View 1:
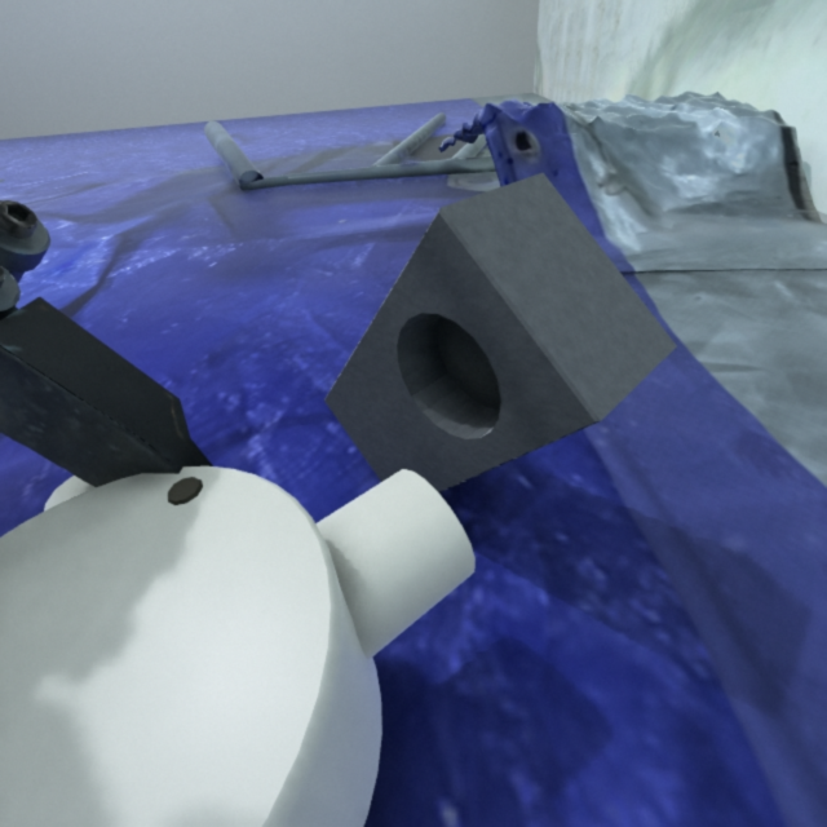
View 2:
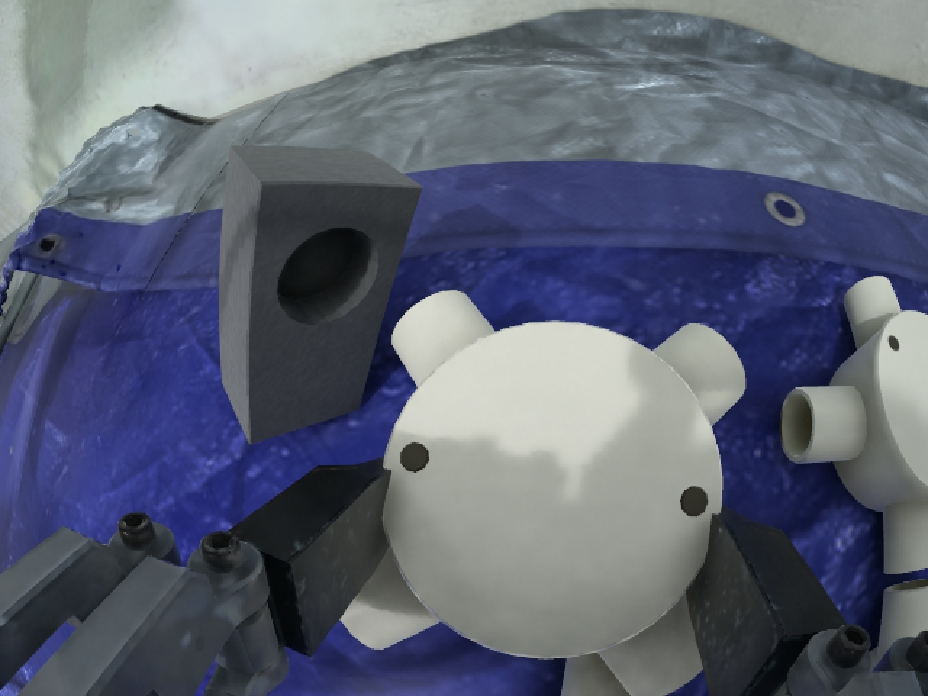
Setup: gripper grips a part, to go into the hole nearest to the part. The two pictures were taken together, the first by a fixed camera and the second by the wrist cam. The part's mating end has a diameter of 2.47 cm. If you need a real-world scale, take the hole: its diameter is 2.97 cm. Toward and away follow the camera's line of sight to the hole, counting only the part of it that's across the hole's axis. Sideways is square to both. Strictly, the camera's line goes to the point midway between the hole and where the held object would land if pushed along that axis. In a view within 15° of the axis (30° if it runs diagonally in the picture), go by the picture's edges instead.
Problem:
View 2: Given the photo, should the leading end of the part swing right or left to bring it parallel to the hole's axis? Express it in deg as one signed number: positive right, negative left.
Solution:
-9

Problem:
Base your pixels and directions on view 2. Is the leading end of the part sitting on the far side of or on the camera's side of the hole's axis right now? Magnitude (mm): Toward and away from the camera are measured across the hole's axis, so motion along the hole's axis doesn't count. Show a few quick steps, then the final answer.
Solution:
View 2: leading end at (430, 322), hole at (330, 278)
View 1: leading end at (435, 520), hole at (444, 379)
Let g be the gap along the axis, d the offset away from view 2's camera, and s the offset to the right in view 2
s ≈ 11.8 mm
In view 2 it looks 26.7 mm out along the axis: 0.67 g + 0.74 d - 0.06 s = 26.7
In view 1 it looks 22.9 mm across the axis (down is positive): 0.79 d + 0.61 s = 22.9
Solving: g = 19.0 mm, d = 19.9 mm
Answer: far side, 19.9 mm

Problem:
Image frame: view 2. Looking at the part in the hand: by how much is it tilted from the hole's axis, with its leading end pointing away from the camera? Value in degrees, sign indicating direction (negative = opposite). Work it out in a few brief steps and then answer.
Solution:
If it were straight, the part would be seen about 56° from end-on
It's seen about 60° from end-on
Its back end leans 60 - 56 = 4° away from the camera, so its leading end points towards the camera
Answer: -4
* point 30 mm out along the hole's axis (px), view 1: (332, 450)
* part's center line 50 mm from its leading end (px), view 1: (189, 697)
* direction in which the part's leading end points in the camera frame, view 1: [0.80, -0.47, 0.38]
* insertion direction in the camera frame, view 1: [0.71, -0.47, 0.52]
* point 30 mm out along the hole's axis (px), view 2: (390, 349)
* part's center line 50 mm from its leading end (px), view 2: (538, 476)
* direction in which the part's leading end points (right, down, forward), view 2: [-0.53, -0.74, 0.42]
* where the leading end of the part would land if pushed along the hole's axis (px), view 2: (393, 285)
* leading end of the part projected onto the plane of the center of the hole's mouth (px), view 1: (493, 470)

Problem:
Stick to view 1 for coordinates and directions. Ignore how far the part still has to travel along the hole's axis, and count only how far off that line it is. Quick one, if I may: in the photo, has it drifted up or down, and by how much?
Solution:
Down, 22.3 mm

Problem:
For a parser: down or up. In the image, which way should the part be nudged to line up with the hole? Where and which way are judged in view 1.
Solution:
up
